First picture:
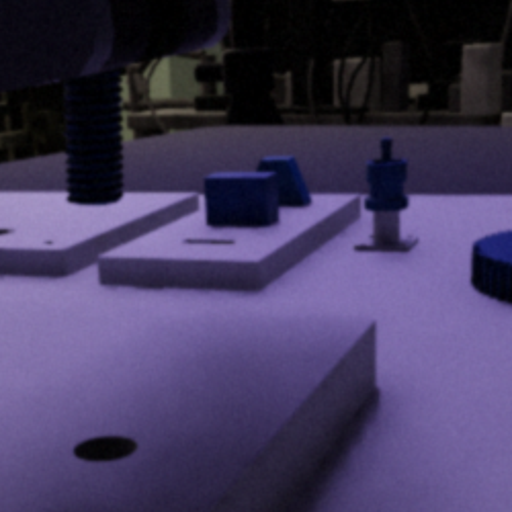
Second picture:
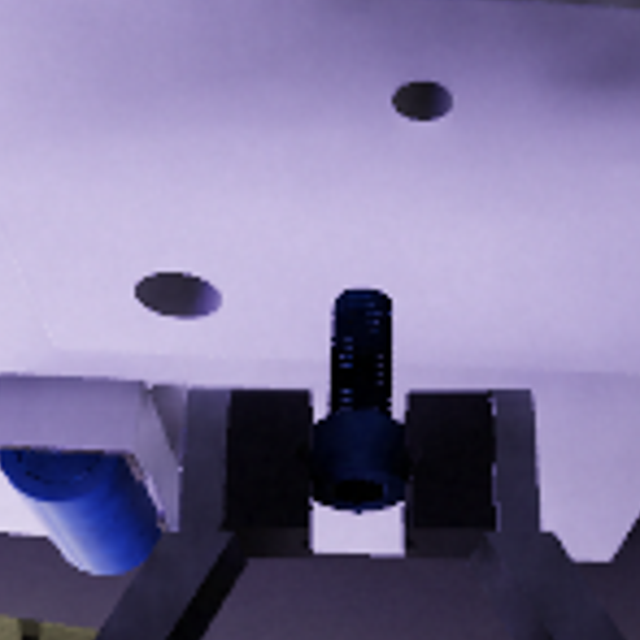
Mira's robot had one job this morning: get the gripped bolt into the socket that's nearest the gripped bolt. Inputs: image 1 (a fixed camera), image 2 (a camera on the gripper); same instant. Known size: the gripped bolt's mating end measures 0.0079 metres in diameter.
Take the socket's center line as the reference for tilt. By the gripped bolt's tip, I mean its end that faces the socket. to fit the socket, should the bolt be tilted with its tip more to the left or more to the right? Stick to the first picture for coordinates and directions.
right
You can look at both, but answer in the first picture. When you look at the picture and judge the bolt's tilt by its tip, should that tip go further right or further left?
The tip should go further right.
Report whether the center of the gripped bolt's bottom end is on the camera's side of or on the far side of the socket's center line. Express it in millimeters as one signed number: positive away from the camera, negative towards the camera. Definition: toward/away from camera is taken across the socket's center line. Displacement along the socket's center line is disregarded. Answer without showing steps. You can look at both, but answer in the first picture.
7.2
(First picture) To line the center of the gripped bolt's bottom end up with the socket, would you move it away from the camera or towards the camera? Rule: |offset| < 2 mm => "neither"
Towards
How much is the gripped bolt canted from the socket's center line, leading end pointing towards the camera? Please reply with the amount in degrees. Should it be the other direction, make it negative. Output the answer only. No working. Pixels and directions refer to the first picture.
-3.8
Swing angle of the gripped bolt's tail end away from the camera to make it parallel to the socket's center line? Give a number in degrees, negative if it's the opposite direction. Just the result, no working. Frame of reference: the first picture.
3.8
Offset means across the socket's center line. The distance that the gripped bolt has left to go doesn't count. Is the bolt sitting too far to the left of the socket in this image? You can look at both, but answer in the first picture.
No
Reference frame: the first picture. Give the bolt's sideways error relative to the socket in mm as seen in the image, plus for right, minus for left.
+1.6 mm
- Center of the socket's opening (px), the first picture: (105, 447)
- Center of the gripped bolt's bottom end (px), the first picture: (95, 199)
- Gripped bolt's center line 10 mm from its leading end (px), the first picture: (93, 126)
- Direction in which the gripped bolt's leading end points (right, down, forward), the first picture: [-0.01, 0.93, 0.37]
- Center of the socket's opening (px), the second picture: (423, 101)
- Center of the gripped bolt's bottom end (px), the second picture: (363, 303)
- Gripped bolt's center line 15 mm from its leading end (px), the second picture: (360, 399)
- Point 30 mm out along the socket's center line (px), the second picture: (417, 270)
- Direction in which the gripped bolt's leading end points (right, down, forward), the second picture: [-0.01, -0.83, 0.55]
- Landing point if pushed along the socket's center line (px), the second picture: (375, 109)
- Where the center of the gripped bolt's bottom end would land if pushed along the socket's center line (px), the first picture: (114, 428)
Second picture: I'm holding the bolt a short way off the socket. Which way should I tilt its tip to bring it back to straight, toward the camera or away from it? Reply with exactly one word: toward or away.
toward
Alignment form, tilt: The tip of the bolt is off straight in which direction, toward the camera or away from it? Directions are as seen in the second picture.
The tip is off straight by 5.1° away from the camera.
